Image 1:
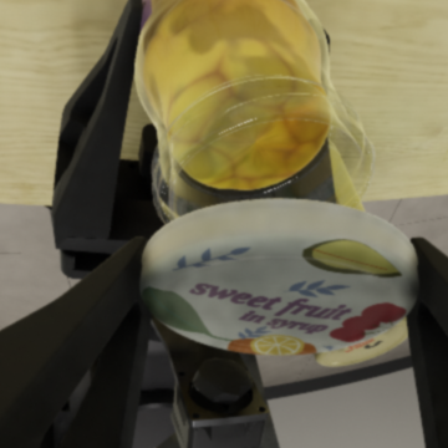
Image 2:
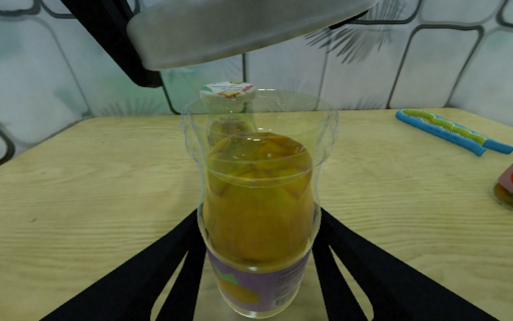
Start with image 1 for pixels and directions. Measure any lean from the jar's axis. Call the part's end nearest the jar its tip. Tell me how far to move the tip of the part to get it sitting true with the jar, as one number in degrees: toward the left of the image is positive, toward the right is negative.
14°
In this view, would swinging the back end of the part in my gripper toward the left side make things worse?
Yes
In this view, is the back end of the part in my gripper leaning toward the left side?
Yes
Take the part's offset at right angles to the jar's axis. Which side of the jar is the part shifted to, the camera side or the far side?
The far side, 1.1 mm.
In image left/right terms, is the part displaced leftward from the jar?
Yes
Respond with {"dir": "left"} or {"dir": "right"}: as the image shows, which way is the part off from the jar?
{"dir": "left"}
